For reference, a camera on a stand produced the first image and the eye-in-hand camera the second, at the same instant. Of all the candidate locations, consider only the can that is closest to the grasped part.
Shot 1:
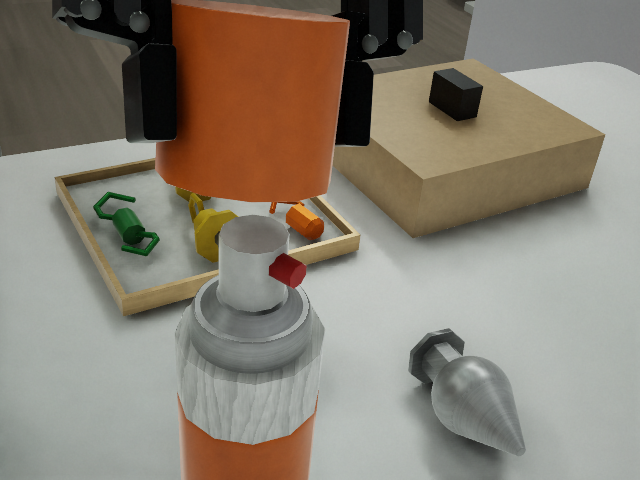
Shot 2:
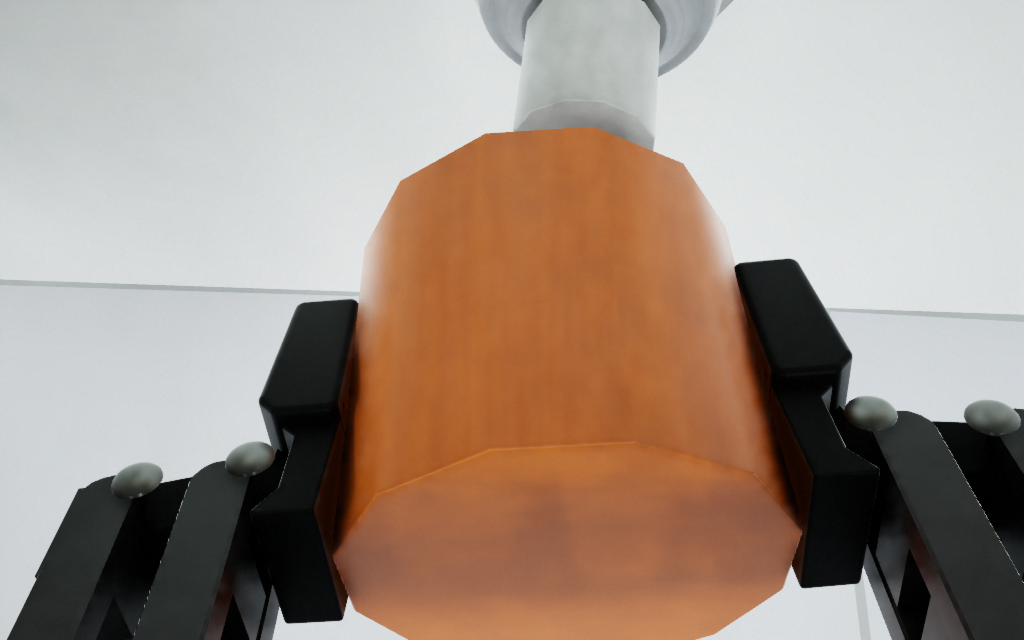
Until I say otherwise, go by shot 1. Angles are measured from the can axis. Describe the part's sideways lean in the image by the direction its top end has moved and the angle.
Right, 3°

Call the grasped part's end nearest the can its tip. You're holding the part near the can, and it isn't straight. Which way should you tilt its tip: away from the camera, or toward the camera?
away

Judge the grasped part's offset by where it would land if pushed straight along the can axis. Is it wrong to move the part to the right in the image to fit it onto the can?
No

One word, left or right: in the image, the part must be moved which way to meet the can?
right

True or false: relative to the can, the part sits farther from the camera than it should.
False
